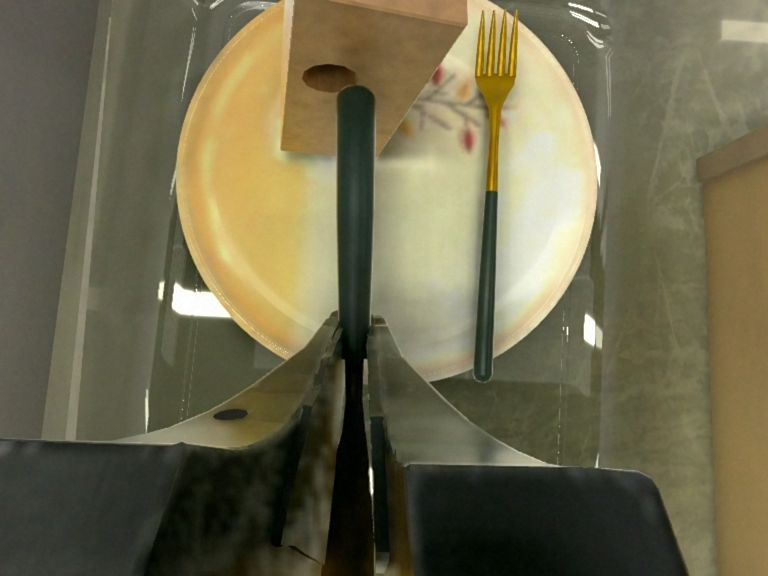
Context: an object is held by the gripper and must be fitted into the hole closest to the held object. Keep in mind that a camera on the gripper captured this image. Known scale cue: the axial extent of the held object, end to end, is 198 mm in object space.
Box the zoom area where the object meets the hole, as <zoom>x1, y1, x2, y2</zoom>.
<zoom>270, 20, 450, 200</zoom>
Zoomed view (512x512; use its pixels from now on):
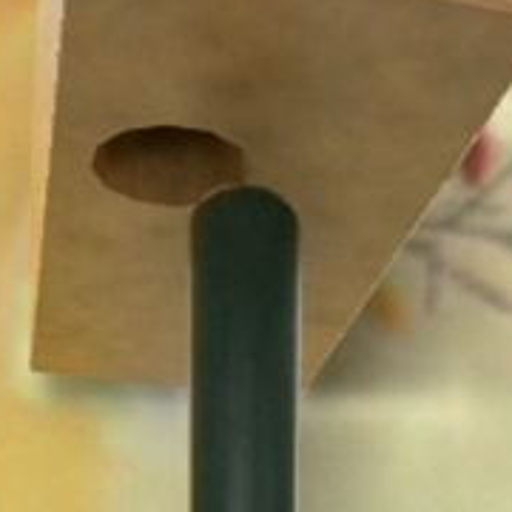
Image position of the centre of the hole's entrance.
(171, 168)
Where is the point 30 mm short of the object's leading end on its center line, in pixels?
(242, 439)
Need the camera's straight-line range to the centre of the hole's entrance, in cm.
16.1 cm
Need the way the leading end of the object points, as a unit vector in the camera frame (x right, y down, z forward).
[0.00, -0.99, 0.14]
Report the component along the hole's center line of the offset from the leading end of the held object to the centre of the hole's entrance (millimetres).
5 mm
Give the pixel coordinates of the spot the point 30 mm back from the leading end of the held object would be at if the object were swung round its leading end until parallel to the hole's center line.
(246, 445)
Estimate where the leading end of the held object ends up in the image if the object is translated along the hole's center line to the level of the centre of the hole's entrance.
(244, 161)
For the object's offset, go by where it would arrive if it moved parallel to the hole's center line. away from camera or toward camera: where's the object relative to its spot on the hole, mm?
toward camera, 2 mm
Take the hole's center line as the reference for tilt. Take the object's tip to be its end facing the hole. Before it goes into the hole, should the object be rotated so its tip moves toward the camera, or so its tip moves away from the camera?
It should be rotated so its tip moves toward the camera.
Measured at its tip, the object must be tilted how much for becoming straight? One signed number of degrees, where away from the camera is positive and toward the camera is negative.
-3°
